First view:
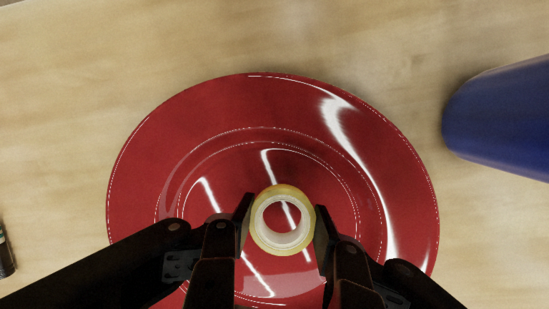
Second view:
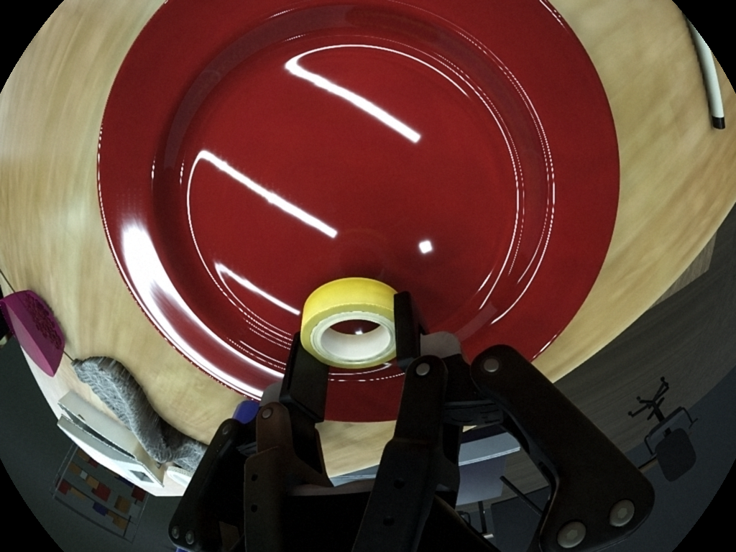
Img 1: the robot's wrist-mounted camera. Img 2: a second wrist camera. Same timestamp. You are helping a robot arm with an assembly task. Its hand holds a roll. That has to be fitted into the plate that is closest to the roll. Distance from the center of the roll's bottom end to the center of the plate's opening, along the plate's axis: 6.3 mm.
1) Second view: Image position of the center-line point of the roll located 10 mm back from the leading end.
(355, 332)

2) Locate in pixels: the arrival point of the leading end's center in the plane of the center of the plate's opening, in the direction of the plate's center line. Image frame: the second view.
(355, 306)

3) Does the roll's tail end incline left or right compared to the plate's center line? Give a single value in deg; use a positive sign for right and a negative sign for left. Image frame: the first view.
0.5

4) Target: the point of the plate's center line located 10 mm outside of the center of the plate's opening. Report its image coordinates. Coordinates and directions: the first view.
(261, 253)

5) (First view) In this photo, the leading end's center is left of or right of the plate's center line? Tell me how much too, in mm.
11.6 mm right

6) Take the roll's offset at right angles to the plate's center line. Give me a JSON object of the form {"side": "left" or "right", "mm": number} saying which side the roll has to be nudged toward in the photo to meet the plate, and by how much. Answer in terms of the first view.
{"side": "left", "mm": 11.6}

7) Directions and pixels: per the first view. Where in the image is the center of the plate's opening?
(263, 243)

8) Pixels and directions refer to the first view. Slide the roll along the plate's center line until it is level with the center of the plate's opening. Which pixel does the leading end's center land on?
(282, 209)

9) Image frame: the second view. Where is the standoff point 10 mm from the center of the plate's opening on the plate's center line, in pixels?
(333, 246)

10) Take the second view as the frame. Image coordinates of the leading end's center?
(354, 314)

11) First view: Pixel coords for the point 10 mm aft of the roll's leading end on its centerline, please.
(282, 219)

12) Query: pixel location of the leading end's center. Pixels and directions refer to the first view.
(281, 214)

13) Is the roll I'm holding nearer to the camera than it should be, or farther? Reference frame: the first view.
It's nearer than it should be.

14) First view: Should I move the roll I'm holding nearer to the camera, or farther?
I should move it farther.

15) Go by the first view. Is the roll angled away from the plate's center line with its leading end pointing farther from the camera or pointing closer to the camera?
farther

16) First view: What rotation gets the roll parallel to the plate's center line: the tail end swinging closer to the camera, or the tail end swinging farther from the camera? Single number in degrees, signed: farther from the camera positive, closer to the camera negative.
11.4

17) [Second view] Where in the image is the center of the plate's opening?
(336, 236)

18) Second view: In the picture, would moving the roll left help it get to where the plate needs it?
Yes

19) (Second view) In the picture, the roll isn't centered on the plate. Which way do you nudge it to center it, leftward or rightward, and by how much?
Leftward, 13.4 mm

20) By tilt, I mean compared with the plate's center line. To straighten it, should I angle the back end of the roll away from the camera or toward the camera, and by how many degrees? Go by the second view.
Toward the camera, 8.9 degrees

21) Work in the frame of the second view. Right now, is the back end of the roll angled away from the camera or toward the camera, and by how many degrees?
Away from the camera, 8.9 degrees

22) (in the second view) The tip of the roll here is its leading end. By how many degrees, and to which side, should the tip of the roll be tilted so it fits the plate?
7.1° to the right

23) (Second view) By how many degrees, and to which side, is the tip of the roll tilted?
7.1° to the left
